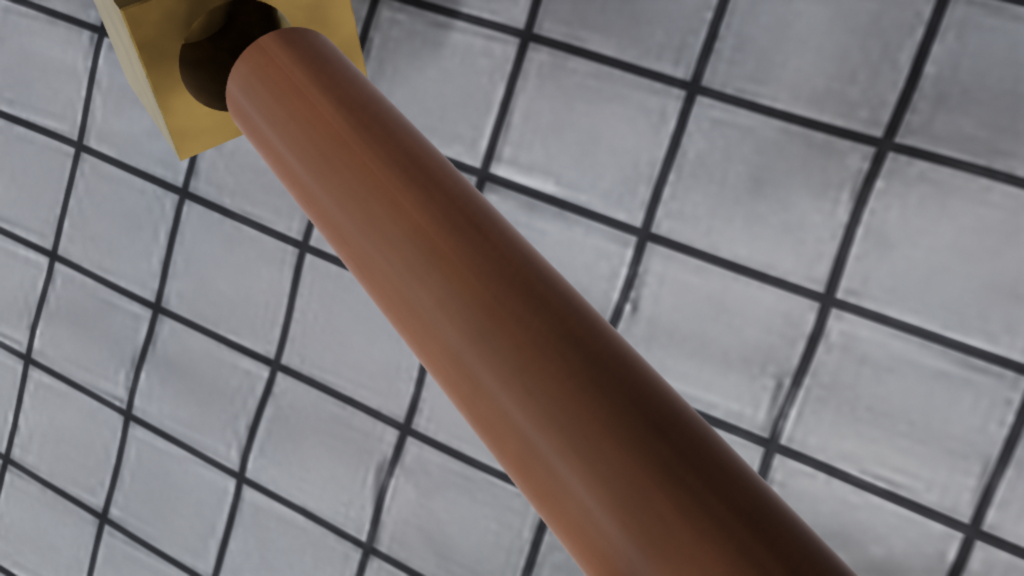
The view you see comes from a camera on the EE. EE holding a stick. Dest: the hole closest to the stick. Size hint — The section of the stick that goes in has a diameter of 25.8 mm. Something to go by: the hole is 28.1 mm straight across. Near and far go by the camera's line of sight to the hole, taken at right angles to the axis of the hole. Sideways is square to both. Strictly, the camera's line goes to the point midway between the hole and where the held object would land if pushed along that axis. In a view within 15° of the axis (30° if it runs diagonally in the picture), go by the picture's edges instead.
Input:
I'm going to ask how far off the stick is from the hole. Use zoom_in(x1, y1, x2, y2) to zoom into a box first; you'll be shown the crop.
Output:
zoom_in(40, 0, 590, 550)
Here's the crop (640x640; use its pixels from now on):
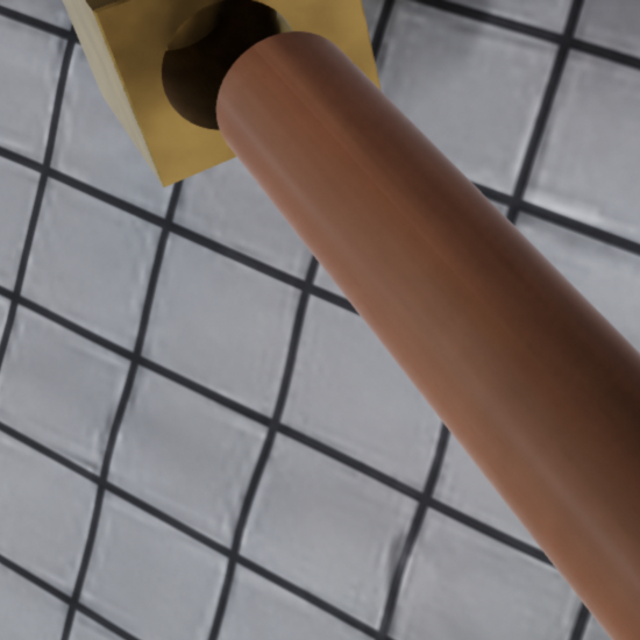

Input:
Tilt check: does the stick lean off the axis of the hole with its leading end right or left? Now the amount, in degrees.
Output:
0°

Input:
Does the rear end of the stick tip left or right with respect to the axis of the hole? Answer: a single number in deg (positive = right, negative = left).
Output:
0

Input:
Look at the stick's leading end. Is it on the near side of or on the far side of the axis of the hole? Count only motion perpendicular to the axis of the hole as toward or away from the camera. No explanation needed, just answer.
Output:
near side

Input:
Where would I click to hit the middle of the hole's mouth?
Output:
(232, 66)

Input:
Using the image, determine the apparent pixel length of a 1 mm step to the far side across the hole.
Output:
4.4

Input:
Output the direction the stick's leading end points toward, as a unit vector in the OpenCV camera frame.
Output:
[-0.54, -0.58, 0.61]

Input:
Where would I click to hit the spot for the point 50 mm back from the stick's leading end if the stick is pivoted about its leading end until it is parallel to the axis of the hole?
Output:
(419, 254)

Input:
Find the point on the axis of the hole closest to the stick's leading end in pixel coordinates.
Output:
(298, 147)

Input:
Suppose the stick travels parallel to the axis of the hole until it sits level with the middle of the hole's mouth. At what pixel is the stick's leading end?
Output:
(218, 19)
